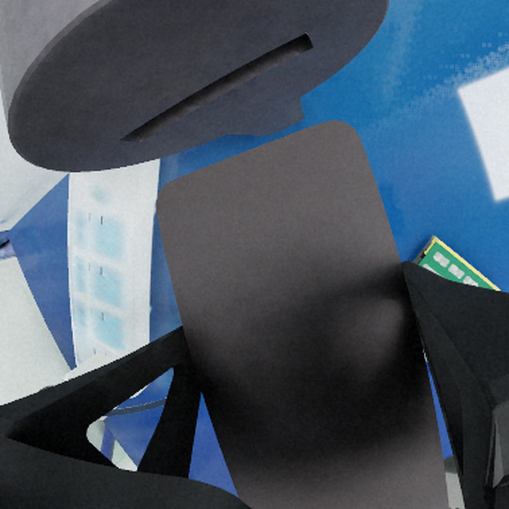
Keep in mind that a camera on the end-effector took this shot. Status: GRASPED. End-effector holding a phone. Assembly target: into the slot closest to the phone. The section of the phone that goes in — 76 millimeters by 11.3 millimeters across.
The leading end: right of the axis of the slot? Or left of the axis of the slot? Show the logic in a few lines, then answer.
Leading end at (248, 156), slot at (211, 92)
Gap along the axis ≈ 26.9 mm
Pushed straight in, it lands at (219, 89)
Its miss has a component of 8.6 px right
Scale that way ≈ 2.76 px/mm
Offset = 8.6 / 2.76 = 3.1 mm
Answer: Right

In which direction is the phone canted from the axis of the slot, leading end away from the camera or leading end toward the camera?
Away

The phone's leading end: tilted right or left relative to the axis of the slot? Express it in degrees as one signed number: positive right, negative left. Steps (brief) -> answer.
Leading end at (248, 156)
50 mm back along its center line: (286, 297)
If it were straight, that would be at (304, 287)
The difference has a component of 20.2 px left
At about 2.96 px/mm, that's 20.2 / 2.96 = 6.8 mm
Its rear end leans asin(6.8 / 50) = 8° that way, so its leading end points right
Answer: 8

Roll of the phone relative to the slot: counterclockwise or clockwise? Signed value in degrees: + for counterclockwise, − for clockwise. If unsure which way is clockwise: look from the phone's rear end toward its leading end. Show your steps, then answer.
Across its leading end, its midline runs from (169, 186) to (339, 122)
Matched to the slot, that would run from (170, 187) to (339, 121)
So it's rolled about 1° clockwise
Answer: -1

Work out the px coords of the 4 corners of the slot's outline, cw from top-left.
(118, 140), (306, 32), (313, 47), (140, 142)

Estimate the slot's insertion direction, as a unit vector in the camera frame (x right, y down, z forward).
[-0.40, -0.92, 0.07]

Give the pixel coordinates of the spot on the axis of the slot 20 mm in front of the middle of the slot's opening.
(232, 141)

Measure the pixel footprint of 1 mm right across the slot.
2.8

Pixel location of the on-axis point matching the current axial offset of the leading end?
(240, 159)

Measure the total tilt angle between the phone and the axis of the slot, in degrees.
13
